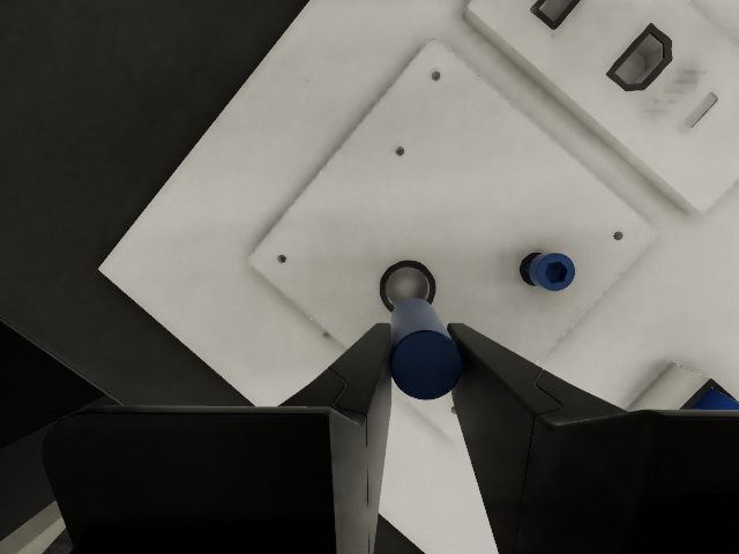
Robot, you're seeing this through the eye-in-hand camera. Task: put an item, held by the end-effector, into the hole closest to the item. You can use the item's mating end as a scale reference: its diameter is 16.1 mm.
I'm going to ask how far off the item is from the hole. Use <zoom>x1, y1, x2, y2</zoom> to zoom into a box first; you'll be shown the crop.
<zoom>320, 230, 460, 370</zoom>
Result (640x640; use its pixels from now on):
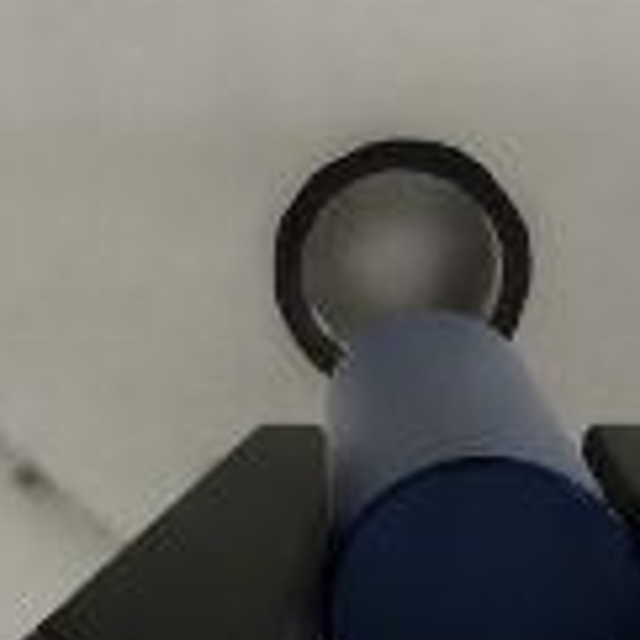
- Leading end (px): [430, 413]
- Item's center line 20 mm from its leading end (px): [447, 473]
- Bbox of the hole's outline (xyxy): [300, 169, 503, 370]
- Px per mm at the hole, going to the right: 11.9
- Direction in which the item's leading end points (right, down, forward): [0.06, -0.09, 0.99]
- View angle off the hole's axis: 6°

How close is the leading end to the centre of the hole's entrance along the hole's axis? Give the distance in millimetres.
Hard to tell when looking along the axis: probably 14 to 30 mm. A side view would settle it.
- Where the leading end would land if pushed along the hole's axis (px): [419, 376]

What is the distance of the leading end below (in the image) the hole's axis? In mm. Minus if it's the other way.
9.1

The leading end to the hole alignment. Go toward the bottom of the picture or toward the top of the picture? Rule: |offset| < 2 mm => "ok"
Up

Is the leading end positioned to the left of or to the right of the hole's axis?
Right

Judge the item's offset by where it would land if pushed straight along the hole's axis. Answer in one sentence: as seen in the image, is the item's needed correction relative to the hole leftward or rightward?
Its needed correction is leftward.

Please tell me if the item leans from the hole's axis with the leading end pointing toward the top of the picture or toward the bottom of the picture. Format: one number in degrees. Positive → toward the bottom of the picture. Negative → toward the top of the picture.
-1
